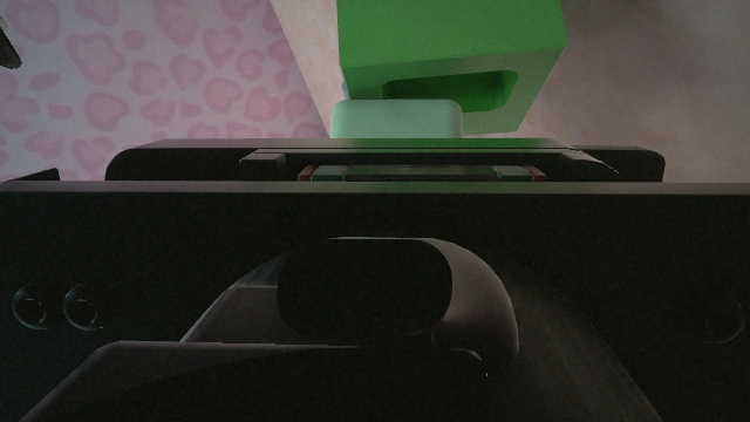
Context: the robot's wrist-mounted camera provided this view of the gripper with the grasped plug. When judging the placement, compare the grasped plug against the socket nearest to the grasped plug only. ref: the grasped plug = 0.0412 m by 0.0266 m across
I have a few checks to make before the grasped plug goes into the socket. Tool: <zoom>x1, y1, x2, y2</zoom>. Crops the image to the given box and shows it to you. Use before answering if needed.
<zoom>150, 0, 500, 350</zoom>
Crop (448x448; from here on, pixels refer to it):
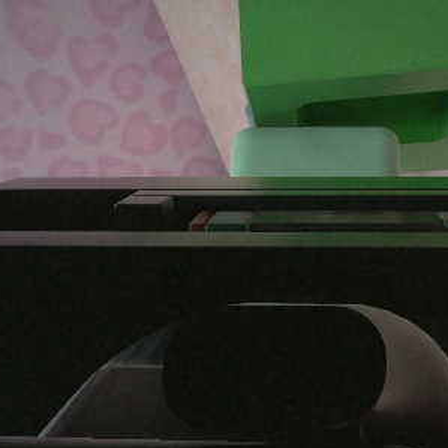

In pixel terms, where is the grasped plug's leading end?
(315, 150)

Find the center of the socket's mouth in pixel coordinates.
(378, 123)

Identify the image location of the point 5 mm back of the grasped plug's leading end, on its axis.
(315, 167)

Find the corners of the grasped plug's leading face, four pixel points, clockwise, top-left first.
(232, 123), (398, 122), (387, 174), (244, 174)

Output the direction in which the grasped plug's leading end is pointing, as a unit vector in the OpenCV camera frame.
[0.03, -0.94, 0.33]

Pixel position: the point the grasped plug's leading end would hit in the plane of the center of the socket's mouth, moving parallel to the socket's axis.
(314, 137)

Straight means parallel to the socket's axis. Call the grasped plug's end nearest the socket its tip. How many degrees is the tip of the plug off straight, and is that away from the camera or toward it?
7.0°, away from the camera

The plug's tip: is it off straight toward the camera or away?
Away, by 7.0°.

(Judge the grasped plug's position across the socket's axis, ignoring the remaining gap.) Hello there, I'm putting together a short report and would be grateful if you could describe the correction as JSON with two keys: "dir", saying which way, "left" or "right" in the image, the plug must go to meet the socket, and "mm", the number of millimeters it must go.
{"dir": "right", "mm": 17}

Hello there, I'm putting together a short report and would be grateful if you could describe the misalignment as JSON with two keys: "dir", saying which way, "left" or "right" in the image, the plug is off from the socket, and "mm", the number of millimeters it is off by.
{"dir": "left", "mm": 17}

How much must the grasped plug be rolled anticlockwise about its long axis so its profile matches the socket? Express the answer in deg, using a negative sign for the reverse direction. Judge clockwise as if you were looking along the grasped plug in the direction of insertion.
1.3

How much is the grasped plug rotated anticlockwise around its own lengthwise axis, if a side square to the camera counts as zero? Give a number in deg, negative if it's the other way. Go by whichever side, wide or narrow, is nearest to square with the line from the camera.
0.7

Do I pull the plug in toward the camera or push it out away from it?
Pull it in toward the camera, 4 mm.
